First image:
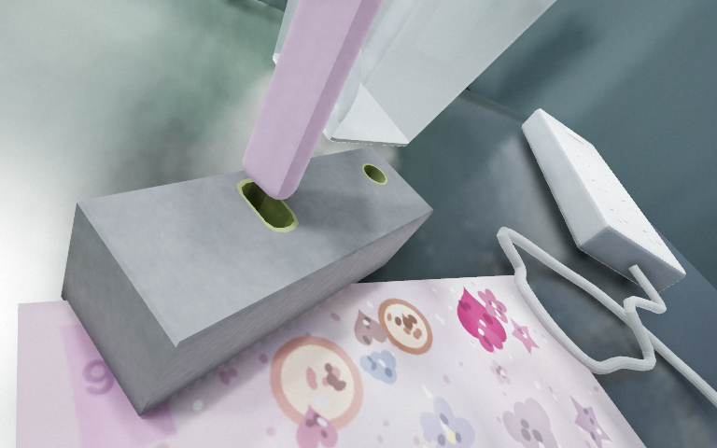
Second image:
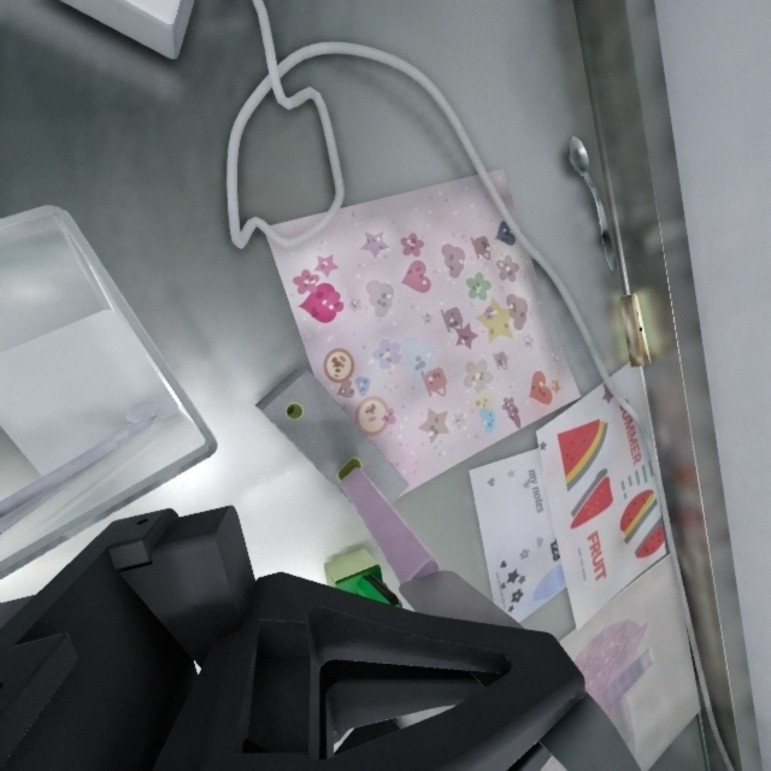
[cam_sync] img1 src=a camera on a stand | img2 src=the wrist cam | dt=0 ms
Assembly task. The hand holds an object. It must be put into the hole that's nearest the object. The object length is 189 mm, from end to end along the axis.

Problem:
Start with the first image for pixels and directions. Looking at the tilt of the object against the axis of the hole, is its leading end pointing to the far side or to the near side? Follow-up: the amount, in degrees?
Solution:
Near side, 6°

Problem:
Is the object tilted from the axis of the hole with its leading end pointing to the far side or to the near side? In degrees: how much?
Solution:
Near side, 6°

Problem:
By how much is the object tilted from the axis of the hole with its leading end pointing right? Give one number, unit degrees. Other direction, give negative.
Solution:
+6

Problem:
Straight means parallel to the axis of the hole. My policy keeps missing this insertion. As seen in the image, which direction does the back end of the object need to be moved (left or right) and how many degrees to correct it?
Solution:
Right, 6 degrees

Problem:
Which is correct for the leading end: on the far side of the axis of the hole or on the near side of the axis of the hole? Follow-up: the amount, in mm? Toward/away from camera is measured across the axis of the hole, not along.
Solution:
0.0 mm
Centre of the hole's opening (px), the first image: (268, 204)
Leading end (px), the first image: (265, 185)
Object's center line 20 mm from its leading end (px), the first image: (293, 113)
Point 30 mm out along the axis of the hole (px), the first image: (322, 108)
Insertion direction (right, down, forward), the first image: [-0.50, 0.65, 0.57]
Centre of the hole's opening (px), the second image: (349, 470)
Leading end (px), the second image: (351, 476)
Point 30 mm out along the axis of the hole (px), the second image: (368, 483)
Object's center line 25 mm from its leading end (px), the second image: (362, 492)
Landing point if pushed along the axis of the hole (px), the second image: (348, 474)
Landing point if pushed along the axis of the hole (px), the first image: (258, 198)

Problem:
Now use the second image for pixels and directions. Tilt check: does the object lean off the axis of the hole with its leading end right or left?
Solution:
Right
